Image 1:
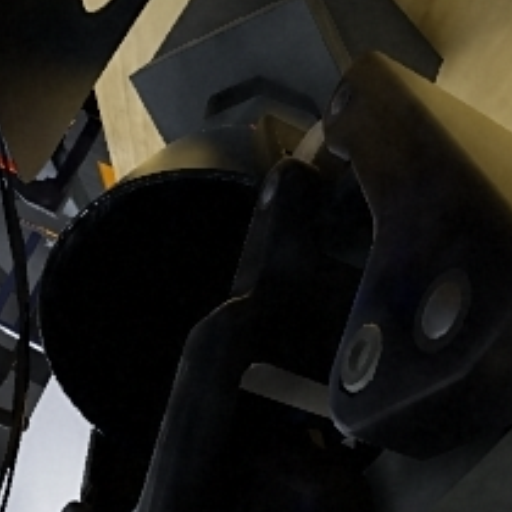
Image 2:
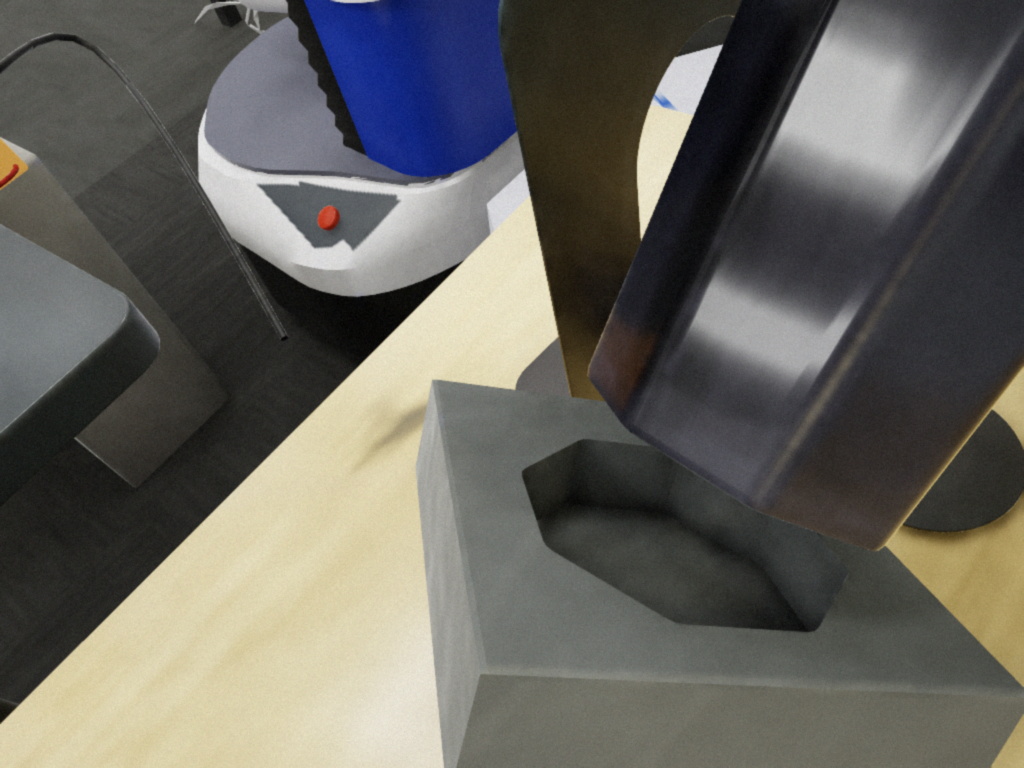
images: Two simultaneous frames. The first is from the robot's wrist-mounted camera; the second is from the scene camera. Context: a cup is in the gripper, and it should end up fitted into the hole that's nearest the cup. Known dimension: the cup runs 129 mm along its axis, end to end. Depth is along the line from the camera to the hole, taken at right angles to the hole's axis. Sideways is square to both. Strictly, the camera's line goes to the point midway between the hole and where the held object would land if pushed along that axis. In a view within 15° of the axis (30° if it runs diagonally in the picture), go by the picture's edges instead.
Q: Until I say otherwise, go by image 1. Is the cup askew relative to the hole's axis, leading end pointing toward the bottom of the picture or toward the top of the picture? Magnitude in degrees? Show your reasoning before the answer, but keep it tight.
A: Leading end at (264, 166)
50 mm back along its center line: (249, 212)
If it were straight, that would be at (222, 231)
The difference has a component of 20.7 px toward the top of the picture
At about 2.71 px/mm, that's 20.7 / 2.71 = 7.6 mm
Its back end leans asin(7.6 / 50) = 9° that way, so its leading end points toward the bottom of the picture
Answer: 9° down

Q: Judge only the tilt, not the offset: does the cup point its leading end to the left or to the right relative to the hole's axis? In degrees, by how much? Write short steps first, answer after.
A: Leading end at (264, 166)
50 mm back along its center line: (249, 212)
If it were straight, that would be at (222, 231)
The difference has a component of 25.9 px to the right
At about 3.05 px/mm, that's 25.9 / 3.05 = 8.5 mm
Its back end leans asin(8.5 / 50) = 10° that way, so its leading end points to the left
Answer: 10° left

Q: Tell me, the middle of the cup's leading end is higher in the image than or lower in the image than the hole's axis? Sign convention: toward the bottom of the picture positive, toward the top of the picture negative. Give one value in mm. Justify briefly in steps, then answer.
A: Leading end at (264, 166), hole at (264, 145)
Gap along the axis ≈ 16.2 mm
Pushed straight in, it lands at (274, 149)
Its miss has a component of 2.4 px toward the bottom of the picture
Scale that way ≈ 2.26 px/mm
Offset = 2.4 / 2.26 = 1.1 mm
Answer: +1.1
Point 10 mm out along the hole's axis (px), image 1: (257, 155)
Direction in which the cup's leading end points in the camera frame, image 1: [0.15, -0.33, 0.93]
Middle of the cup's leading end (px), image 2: (734, 451)
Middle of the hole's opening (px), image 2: (680, 520)
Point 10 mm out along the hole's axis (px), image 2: (697, 471)
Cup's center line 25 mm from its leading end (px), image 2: (811, 318)
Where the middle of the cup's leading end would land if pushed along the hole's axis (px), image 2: (704, 531)

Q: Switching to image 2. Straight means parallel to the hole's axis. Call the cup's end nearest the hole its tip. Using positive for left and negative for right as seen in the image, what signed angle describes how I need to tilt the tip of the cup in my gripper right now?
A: -9°

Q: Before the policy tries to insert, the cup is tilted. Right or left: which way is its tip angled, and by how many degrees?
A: Left, 9 degrees

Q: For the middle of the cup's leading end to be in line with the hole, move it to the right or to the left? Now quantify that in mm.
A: 4.5 mm left
